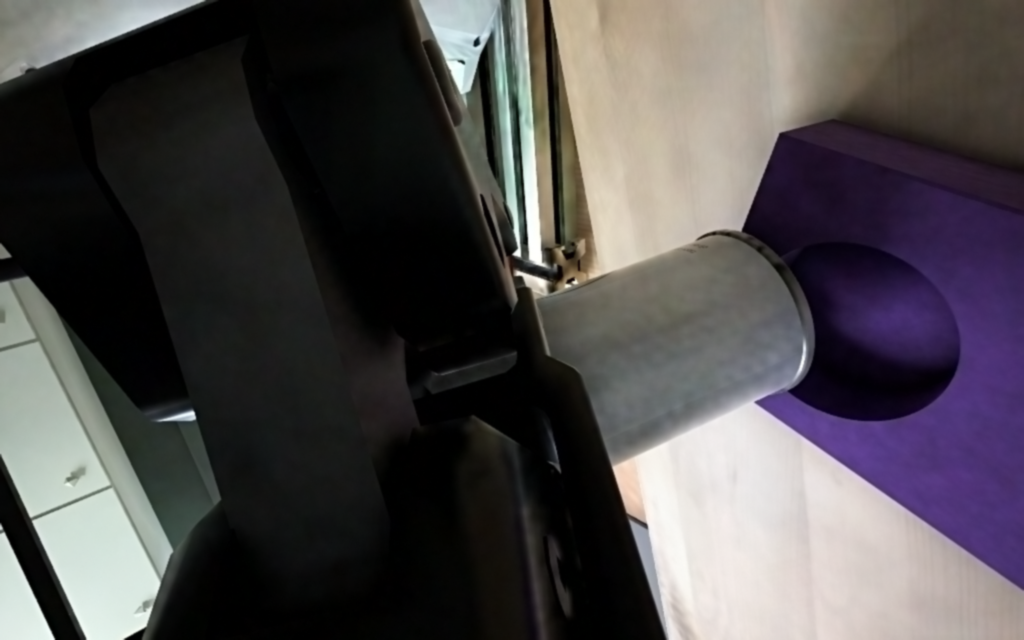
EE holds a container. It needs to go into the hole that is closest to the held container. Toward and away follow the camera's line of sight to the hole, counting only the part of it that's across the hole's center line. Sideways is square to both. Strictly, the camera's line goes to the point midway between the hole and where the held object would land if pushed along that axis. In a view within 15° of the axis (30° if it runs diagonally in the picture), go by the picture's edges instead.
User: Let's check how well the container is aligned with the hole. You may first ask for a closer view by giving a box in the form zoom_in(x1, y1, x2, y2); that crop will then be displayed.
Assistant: zoom_in(420, 40, 1020, 640)
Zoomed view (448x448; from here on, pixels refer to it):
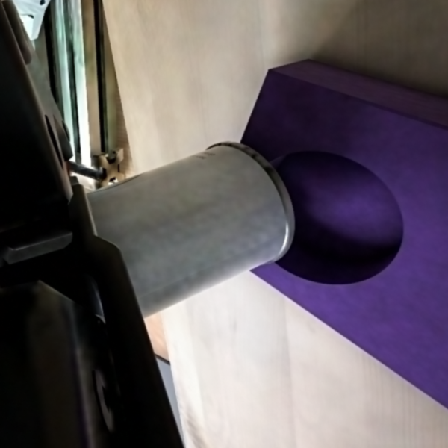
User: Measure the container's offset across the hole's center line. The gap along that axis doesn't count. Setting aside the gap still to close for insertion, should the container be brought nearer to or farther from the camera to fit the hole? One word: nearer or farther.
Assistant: nearer
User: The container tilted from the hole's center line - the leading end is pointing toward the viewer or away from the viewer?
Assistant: toward
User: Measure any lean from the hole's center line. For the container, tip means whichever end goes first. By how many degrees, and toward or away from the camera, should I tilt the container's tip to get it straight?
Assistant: 16 degrees, away from the camera.
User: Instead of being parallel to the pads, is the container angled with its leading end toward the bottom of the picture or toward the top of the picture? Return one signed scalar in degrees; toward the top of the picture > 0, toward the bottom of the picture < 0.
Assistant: -1
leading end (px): (239, 203)
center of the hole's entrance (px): (311, 219)
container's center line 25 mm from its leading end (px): (187, 224)
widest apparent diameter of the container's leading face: 131 px
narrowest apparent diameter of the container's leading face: 84 px
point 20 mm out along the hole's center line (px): (284, 239)
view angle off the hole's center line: 32°
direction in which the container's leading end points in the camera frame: [0.91, -0.34, 0.22]
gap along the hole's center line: 0.9 cm
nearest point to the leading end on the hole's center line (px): (299, 228)
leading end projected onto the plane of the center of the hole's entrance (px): (252, 195)
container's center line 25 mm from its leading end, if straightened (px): (201, 224)
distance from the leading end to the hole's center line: 2.3 cm
